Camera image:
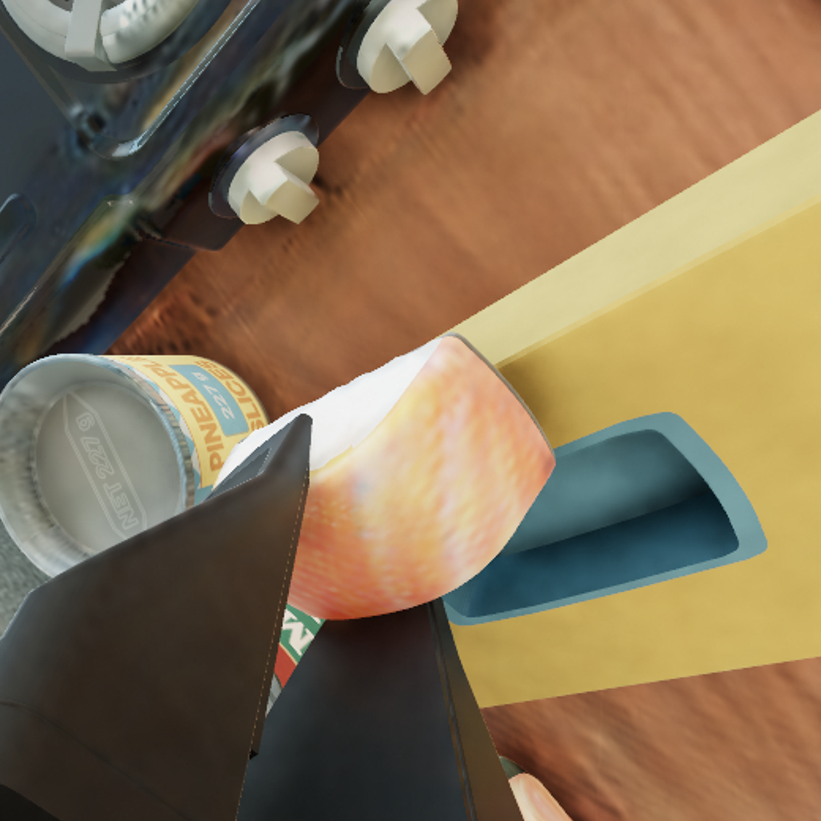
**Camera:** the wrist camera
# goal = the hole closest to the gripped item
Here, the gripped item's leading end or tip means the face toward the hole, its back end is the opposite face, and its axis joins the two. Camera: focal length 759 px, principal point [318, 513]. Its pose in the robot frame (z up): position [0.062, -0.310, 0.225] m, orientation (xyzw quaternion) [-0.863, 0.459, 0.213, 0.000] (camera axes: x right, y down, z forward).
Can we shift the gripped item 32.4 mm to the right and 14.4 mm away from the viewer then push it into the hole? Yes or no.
No. Swing the gripped item's back end 3.1° to the right and 4.5° toward the viewer, pivoting on its leading end. Then make that move, and slide it straight in.

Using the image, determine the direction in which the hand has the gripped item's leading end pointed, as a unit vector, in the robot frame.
[0.55, 0.20, -0.81]

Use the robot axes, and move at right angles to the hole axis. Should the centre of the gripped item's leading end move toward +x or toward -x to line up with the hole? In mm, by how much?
3.4 mm -x

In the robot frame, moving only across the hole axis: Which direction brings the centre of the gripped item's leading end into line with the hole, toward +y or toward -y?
-y

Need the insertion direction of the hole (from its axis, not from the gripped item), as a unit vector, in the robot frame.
[0.48, 0.24, -0.84]

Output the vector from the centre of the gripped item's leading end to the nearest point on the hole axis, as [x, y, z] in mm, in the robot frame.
[-3.4, -33.4, -11.5]
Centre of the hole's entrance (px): [543, 539]
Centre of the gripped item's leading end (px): [380, 447]
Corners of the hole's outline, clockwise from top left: [374, 530], [660, 417], [754, 550], [463, 623]
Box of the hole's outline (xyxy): [374, 417, 754, 623]
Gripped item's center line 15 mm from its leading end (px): [346, 509]
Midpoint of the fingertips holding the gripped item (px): [342, 501]
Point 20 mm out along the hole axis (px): [524, 623]
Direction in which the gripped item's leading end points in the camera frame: [0.41, -0.71, 0.57]
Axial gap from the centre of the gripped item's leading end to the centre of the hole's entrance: 5.3 mm
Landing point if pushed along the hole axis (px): [389, 429]
